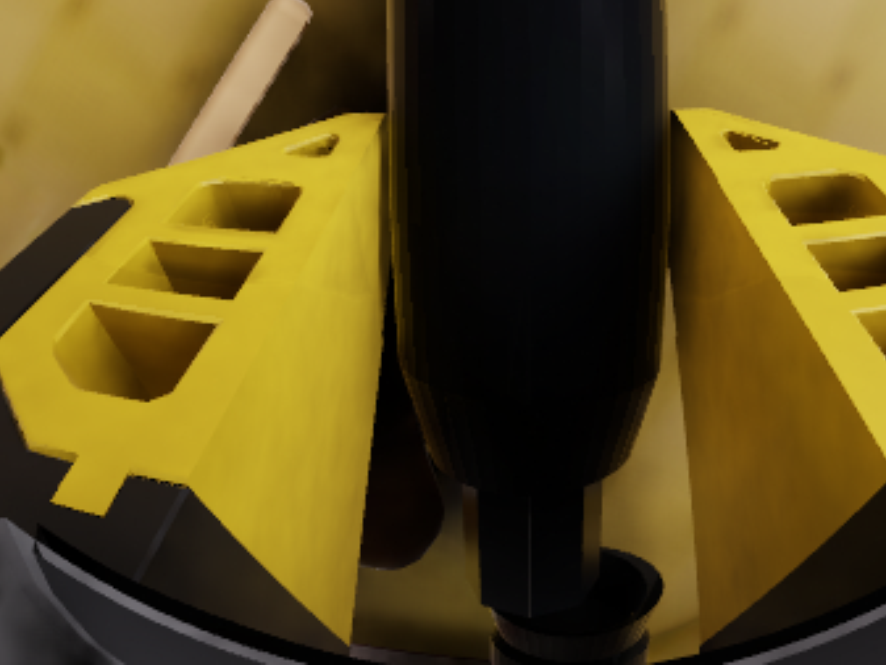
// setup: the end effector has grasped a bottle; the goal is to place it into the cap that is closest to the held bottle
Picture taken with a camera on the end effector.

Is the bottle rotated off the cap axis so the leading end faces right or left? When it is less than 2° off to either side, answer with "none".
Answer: none
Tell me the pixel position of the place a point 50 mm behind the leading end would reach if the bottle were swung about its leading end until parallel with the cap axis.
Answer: (541, 271)
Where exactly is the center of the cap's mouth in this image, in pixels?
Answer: (575, 588)
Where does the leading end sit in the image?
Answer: (532, 578)
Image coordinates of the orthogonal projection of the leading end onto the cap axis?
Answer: (576, 568)
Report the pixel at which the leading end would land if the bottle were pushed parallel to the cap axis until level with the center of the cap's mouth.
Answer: (531, 599)
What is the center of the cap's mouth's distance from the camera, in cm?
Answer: 13.4 cm
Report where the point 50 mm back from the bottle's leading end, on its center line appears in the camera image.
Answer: (534, 271)
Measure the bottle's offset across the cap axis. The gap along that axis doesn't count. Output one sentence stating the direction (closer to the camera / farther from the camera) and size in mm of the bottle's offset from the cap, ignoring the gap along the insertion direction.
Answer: The bottle is 3 mm closer to the camera.
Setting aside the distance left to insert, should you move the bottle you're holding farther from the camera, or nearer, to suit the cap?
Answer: Farther
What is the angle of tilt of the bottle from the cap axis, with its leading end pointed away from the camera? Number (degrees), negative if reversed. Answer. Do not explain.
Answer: 0
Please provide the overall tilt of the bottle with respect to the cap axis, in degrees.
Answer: 1°
